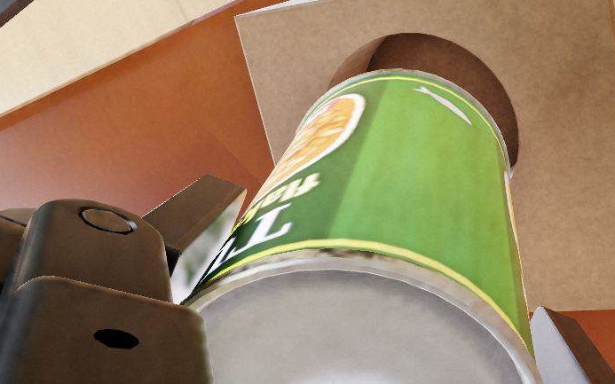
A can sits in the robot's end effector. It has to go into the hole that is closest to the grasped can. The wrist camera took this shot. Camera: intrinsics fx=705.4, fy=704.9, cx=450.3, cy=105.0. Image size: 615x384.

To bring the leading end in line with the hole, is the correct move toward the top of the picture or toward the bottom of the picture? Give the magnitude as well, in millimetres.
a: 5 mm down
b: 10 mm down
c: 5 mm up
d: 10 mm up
c

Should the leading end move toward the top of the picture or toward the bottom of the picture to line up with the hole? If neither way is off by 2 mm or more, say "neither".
up

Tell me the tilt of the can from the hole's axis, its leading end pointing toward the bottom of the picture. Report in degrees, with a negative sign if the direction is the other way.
-1

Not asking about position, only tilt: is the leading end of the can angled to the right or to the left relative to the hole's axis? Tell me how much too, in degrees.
left, 15 deg

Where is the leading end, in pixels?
(399, 174)

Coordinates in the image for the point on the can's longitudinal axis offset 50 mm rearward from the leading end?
(375, 285)

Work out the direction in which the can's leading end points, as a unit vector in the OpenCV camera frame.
[0.02, -0.30, 0.95]

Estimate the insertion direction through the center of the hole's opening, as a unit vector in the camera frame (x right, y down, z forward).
[0.27, -0.27, 0.92]

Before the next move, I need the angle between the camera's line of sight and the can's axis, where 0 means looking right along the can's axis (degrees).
23 deg

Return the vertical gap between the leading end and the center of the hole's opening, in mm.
17 mm

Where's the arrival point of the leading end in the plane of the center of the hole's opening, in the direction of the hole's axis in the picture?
(420, 151)
